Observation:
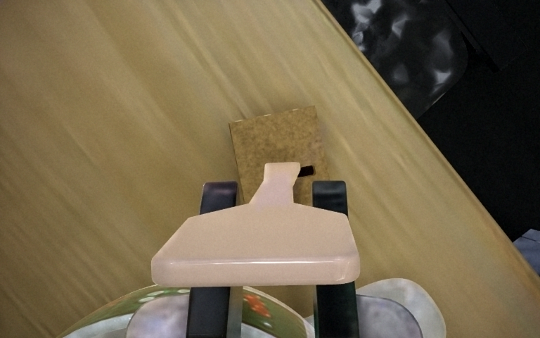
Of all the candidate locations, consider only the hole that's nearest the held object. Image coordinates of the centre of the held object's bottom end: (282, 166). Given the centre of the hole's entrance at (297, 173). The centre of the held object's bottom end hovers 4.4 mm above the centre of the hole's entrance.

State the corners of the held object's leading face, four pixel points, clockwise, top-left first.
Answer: (266, 162), (298, 161), (298, 170), (266, 171)

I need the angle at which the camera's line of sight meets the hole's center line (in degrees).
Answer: 1

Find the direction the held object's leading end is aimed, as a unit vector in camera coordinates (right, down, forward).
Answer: [0.04, -0.08, 1.00]

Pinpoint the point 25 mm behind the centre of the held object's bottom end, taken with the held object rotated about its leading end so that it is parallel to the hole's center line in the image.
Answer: (282, 167)

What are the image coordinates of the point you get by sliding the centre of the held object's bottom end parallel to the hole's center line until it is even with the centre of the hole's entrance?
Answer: (282, 166)

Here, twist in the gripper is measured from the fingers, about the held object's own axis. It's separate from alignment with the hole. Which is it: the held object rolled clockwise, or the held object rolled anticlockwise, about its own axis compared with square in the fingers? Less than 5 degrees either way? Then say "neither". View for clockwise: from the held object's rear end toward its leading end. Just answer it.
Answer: neither

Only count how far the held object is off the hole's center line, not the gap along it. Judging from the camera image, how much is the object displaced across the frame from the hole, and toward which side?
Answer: 5.1 mm toward the left

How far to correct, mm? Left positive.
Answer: -5.1 mm

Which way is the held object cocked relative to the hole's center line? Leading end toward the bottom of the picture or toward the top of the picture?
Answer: Up

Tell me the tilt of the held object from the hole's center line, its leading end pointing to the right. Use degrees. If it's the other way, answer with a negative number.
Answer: 1

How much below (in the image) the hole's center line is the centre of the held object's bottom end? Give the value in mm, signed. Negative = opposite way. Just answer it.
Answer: -2.3

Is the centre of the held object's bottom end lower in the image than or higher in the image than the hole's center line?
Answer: Higher

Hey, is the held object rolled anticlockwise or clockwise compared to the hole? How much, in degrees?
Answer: 10 degrees clockwise

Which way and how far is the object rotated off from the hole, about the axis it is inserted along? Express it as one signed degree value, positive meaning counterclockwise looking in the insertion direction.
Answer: -10°
